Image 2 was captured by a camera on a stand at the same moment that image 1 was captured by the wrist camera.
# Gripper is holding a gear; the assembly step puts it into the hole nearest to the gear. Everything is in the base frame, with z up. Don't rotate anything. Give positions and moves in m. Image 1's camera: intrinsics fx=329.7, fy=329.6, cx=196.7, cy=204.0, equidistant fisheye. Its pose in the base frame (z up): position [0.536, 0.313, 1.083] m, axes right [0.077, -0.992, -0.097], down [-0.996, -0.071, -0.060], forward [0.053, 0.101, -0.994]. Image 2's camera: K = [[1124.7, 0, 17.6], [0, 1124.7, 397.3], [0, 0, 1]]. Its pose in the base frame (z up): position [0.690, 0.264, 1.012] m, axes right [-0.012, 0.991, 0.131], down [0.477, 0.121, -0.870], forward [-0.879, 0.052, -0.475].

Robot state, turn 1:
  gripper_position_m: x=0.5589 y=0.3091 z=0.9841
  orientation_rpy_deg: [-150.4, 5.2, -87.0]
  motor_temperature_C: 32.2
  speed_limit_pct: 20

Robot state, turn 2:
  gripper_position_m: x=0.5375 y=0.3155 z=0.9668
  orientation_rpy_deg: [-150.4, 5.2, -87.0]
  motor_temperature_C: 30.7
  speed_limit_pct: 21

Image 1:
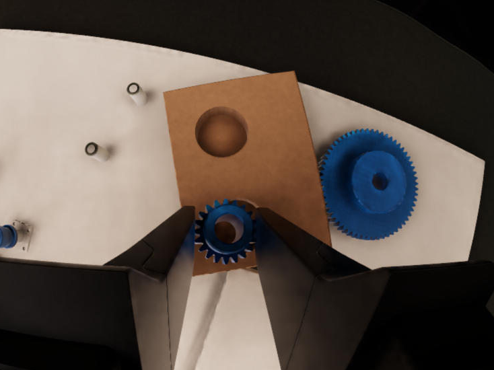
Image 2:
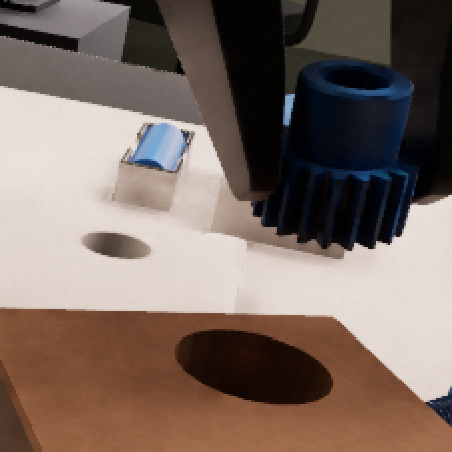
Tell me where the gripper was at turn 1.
x=0.5589 y=0.3091 z=0.9841
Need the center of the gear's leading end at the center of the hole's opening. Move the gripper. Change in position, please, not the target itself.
x=0.0031 y=-0.0059 z=-0.0239
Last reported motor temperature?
30.7 C
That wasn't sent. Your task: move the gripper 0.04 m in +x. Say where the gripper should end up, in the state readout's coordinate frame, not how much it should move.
x=0.5775 y=0.3155 z=0.9668
